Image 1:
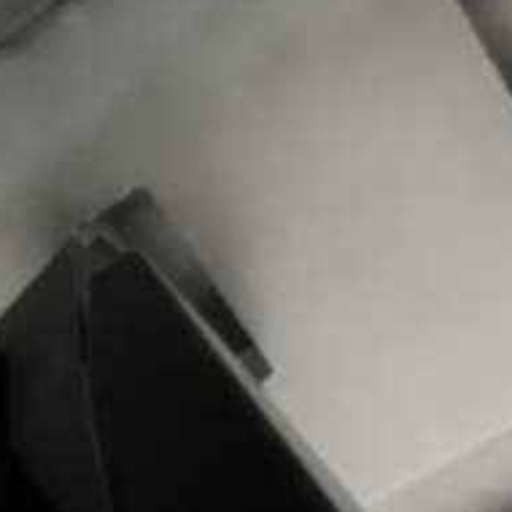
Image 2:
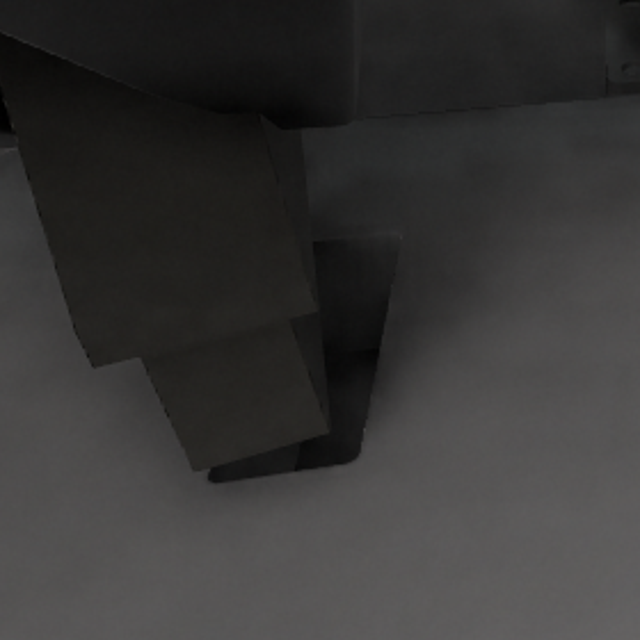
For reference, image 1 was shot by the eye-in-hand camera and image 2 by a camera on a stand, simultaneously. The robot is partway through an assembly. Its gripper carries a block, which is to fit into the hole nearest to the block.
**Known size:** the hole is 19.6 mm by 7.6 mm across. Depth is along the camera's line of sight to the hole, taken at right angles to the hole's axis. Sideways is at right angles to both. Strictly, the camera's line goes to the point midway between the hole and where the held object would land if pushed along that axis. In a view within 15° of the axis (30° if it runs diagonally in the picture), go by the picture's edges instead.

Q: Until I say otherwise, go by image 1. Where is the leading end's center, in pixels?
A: (157, 336)
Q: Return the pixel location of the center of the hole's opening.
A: (173, 303)
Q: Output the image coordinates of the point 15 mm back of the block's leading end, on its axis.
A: (125, 399)
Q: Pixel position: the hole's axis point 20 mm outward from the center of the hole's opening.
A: (141, 395)
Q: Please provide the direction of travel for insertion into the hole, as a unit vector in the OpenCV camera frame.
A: [0.06, -0.37, 0.93]
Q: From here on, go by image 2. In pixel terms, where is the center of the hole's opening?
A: (314, 342)
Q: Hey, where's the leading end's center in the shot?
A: (259, 342)
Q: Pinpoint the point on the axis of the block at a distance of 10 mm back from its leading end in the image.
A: (208, 208)
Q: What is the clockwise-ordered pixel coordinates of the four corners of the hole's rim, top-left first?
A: (279, 244), (401, 231), (357, 459), (204, 483)
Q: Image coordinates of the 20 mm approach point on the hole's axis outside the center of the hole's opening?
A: (212, 72)
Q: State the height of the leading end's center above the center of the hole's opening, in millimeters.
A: 1.8
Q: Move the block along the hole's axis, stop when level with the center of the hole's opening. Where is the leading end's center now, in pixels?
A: (268, 362)
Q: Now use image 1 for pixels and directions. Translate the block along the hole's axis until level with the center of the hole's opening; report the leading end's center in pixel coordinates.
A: (159, 329)
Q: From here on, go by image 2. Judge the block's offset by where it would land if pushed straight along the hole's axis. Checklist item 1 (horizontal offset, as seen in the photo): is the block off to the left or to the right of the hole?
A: Left
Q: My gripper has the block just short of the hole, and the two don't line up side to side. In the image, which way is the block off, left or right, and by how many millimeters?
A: Left, 2.6 mm
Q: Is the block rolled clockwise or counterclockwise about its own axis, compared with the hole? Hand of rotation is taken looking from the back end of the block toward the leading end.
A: counterclockwise
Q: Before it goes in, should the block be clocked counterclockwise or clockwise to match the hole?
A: clockwise
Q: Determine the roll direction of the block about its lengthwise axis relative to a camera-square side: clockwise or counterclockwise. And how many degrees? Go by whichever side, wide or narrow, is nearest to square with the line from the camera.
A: 10° clockwise
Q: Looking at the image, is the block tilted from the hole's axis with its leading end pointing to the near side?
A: yes
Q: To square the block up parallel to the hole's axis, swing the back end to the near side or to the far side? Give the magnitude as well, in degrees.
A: 3° to the near side
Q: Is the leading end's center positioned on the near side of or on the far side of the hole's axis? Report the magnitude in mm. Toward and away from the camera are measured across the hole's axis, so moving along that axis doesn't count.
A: 0.2 mm to the near side
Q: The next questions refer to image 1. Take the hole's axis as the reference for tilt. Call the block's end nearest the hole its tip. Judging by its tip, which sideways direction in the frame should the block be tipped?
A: Left
